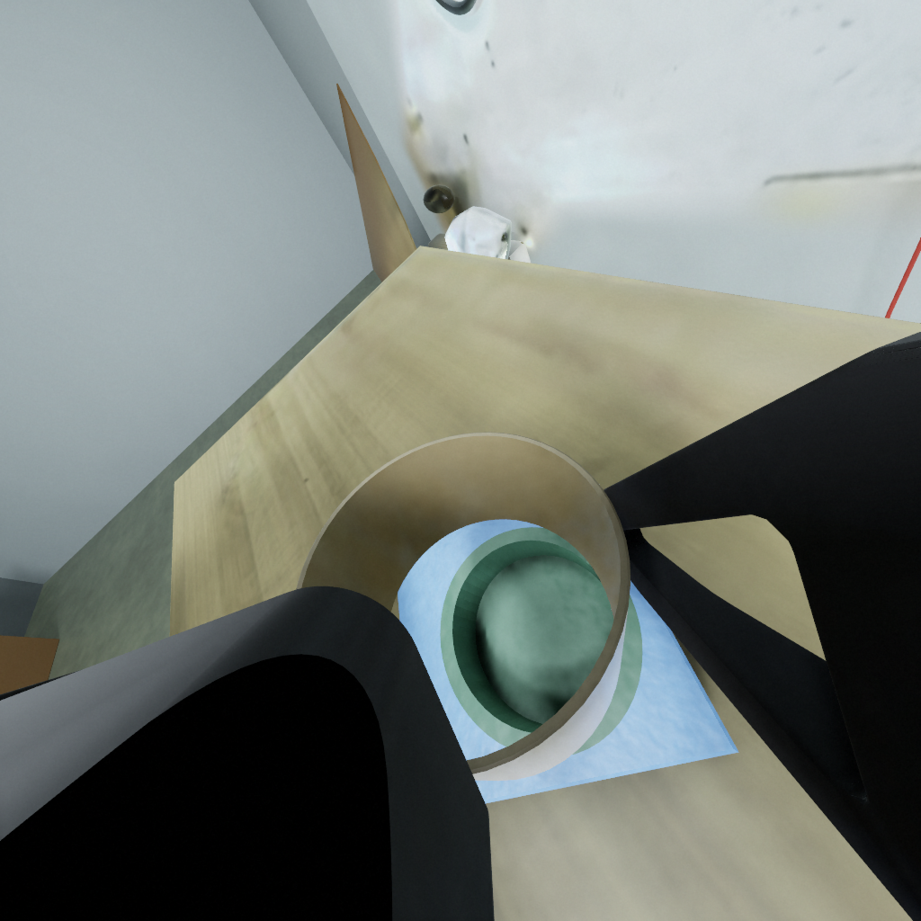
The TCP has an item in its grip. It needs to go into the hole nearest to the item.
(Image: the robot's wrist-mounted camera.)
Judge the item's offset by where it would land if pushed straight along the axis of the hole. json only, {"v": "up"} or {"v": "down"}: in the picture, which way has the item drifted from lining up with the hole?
{"v": "down"}

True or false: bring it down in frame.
False

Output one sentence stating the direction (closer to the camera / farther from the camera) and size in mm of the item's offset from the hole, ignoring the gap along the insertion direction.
The item is 4.4 mm closer to the camera.

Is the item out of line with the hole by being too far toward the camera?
Yes

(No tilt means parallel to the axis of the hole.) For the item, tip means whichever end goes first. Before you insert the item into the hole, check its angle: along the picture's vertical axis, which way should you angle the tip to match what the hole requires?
Up

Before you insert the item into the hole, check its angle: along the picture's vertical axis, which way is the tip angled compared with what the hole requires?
Down

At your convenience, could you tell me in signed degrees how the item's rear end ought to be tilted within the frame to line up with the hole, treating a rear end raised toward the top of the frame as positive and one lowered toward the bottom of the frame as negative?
-13°

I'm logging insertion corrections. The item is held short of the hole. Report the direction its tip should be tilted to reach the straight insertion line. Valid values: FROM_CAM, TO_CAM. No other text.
TO_CAM

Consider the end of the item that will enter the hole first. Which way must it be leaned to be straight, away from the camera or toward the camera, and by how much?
Toward the camera, 4°
